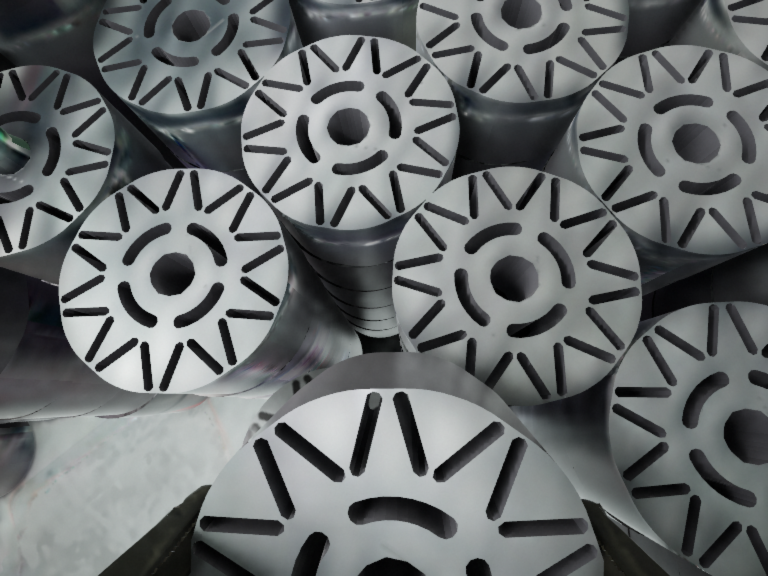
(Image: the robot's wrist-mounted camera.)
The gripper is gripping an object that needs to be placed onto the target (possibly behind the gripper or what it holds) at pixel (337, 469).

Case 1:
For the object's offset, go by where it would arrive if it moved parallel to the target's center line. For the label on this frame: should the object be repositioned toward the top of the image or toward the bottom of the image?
Bottom
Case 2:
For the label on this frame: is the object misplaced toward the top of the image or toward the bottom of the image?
Top
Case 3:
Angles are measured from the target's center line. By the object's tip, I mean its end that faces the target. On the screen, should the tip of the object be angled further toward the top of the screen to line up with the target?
No
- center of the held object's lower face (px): (395, 490)
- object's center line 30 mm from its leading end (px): (392, 560)
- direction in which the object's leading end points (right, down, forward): [0.05, -0.01, 1.00]
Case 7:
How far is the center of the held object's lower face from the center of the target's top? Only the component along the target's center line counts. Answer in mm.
Hard to tell from nearly end-on: roughly 36 to 54 mm. A side view would help.
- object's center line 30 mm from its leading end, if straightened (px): (391, 521)
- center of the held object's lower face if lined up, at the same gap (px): (311, 496)
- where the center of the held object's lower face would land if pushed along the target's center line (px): (399, 465)
